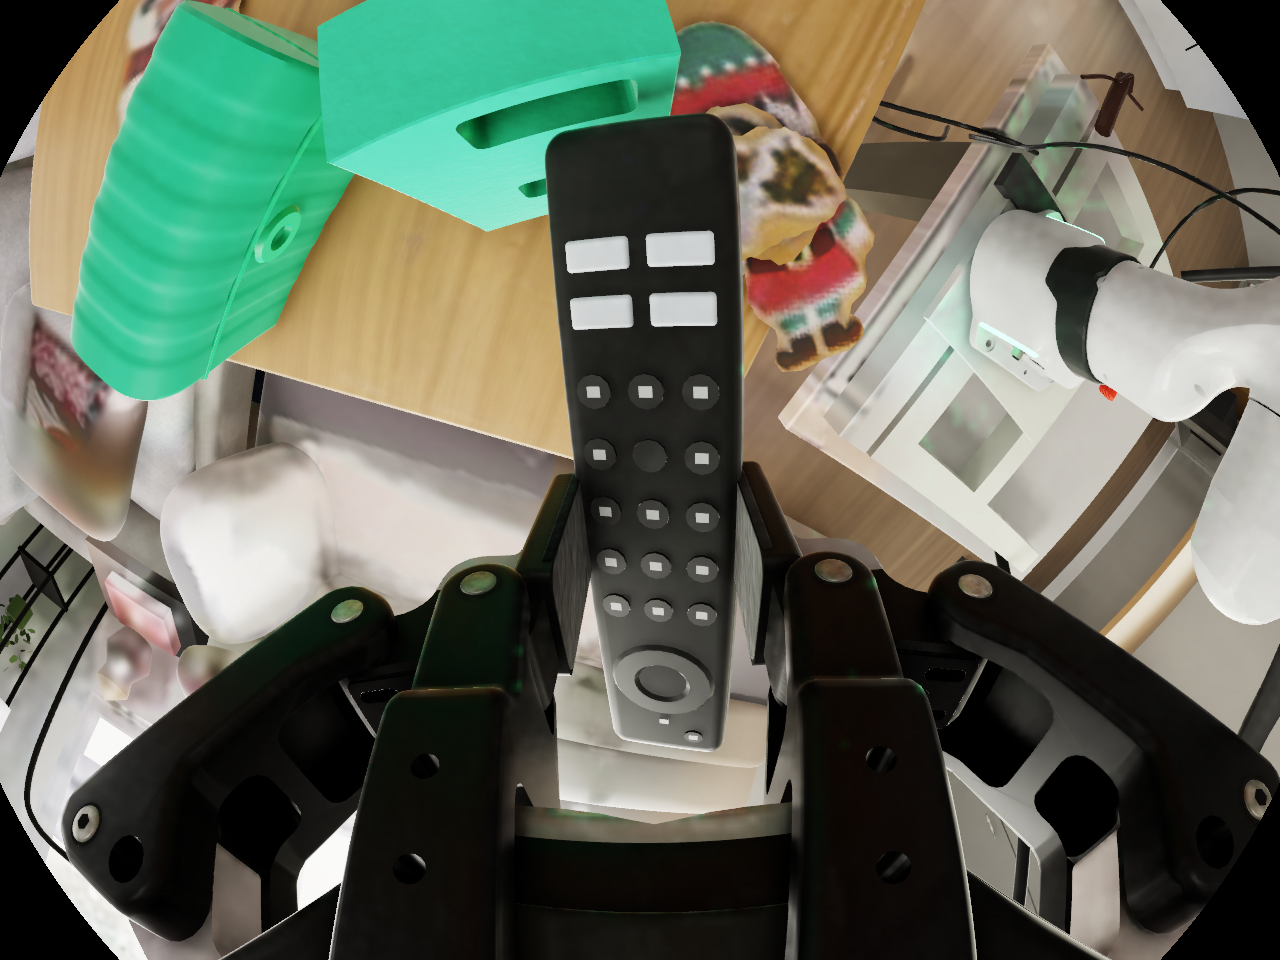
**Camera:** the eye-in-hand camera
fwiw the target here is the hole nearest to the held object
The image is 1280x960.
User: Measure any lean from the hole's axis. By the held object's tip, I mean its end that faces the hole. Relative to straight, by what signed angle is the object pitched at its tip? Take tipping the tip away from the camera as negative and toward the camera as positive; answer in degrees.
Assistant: +5°
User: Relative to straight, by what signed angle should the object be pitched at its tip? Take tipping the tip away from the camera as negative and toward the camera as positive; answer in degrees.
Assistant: -5°
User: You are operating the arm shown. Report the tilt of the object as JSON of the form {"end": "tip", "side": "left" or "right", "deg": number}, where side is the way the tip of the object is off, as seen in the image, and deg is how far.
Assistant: {"end": "tip", "side": "right", "deg": 8}
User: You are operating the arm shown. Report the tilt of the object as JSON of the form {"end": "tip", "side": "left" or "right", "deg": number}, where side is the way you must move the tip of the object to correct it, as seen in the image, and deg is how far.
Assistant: {"end": "tip", "side": "left", "deg": 8}
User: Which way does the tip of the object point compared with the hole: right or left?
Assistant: Right
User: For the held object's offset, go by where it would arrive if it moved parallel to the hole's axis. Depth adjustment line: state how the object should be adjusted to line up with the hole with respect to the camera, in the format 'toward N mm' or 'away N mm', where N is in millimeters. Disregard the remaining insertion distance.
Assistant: away 3 mm
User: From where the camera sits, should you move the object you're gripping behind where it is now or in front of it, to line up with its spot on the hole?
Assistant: Behind
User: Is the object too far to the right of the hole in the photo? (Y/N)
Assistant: Y
